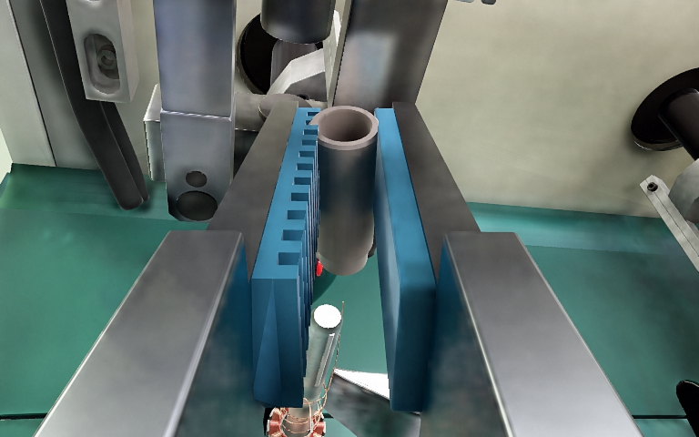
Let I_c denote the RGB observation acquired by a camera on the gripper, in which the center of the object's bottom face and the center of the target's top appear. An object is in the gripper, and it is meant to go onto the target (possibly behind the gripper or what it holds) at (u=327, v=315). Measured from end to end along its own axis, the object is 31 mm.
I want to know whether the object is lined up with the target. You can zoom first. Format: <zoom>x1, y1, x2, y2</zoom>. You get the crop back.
<zoom>270, 130, 560, 420</zoom>
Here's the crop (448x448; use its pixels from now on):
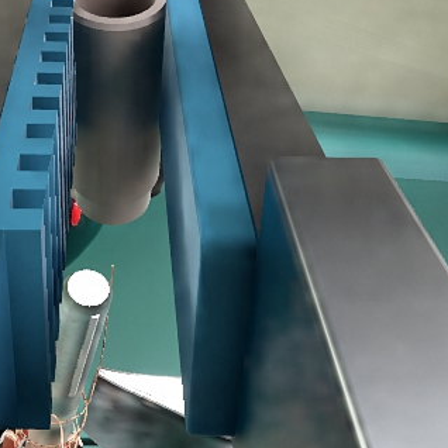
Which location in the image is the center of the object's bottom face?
(113, 195)
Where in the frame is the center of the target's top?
(88, 286)
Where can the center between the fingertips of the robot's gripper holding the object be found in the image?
(115, 32)
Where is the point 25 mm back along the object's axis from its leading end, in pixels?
(114, 36)
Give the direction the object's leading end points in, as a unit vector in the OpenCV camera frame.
[-0.01, 0.70, 0.71]
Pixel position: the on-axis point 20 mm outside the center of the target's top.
(112, 197)
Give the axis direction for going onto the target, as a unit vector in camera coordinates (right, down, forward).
[-0.18, 0.69, 0.70]
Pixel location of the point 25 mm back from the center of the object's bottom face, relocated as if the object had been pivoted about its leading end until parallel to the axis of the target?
(155, 39)
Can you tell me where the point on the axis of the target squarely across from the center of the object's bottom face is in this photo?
(113, 194)
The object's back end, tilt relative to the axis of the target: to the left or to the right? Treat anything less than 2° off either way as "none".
Left
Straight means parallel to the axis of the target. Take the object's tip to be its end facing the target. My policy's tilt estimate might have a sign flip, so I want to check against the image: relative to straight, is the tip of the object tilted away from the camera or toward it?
The tip is tilted away from the camera.
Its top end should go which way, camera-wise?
Away from the camera.
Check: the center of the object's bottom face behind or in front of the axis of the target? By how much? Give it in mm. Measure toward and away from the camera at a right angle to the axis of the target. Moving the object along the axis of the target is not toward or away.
0 mm
